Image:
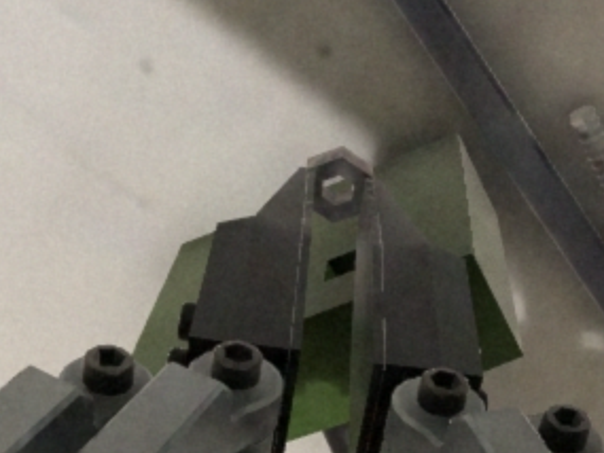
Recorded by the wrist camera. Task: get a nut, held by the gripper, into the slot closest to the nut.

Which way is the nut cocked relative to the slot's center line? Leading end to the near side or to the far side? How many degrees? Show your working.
If it were straight, the nut would be seen about 70° from end-on
It's seen about 63° from end-on
Its back end leans 70 - 63 = 7° to the near side, so its leading end points to the far side
Final answer: Far side, 7 degrees
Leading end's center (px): [350, 211]
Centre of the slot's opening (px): [370, 253]
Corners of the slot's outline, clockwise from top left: [327, 260], [416, 224], [416, 245], [323, 282]
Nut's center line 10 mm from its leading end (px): [326, 161]
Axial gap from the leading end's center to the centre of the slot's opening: 7.3 mm
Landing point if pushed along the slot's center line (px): [369, 247]
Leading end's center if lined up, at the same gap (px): [351, 216]
